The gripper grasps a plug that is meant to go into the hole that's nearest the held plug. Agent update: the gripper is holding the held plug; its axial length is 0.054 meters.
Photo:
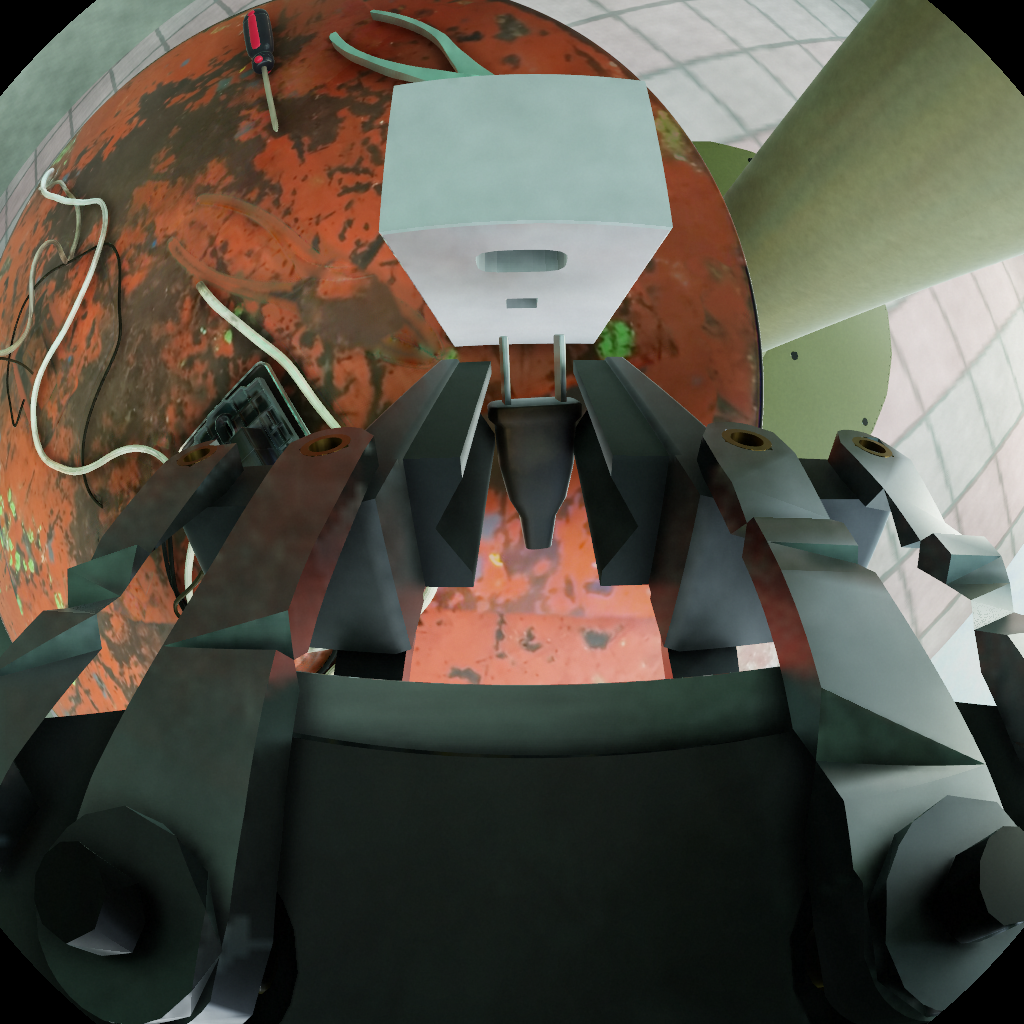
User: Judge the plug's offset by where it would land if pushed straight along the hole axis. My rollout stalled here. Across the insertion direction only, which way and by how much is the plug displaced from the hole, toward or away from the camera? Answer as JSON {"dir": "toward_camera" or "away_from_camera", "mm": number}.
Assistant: {"dir": "toward_camera", "mm": 4}
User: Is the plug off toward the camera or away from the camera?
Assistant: toward the camera
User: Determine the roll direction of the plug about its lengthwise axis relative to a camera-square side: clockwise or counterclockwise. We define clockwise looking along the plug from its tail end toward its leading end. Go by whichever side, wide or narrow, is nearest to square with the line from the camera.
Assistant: Clockwise
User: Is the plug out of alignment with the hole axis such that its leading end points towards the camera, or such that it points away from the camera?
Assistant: Towards
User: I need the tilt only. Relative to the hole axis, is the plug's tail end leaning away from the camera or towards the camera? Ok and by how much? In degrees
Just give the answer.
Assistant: Away, 15°
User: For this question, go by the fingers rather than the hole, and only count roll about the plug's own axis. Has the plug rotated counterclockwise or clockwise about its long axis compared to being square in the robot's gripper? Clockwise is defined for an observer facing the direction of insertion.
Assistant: Clockwise
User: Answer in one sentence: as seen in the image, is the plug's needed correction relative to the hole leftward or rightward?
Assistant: Its needed correction is leftward.
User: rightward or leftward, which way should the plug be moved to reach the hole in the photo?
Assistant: leftward
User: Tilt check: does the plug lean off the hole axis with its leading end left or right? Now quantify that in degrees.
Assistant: Left, 1°
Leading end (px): (531, 334)
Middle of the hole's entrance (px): (521, 261)
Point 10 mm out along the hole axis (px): (522, 297)
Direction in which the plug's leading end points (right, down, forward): [-0.04, -0.92, -0.38]
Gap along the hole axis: 21 mm
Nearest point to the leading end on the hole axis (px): (524, 339)
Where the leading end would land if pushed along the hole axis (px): (528, 254)
